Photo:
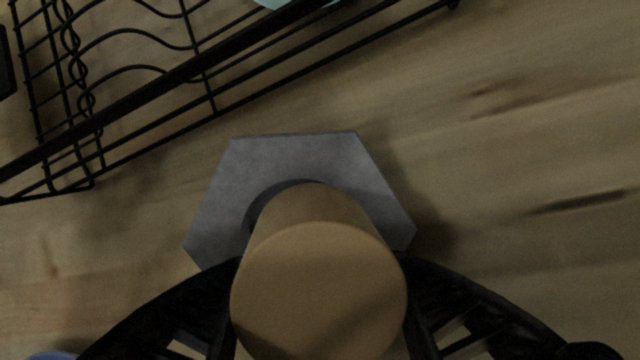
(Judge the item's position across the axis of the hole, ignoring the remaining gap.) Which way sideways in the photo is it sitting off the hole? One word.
right
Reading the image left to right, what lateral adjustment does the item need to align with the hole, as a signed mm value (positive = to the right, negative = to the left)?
-6 mm
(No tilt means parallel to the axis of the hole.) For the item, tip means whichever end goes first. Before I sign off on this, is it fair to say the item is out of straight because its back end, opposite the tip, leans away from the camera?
Yes
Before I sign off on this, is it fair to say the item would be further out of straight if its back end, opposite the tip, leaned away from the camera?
Yes
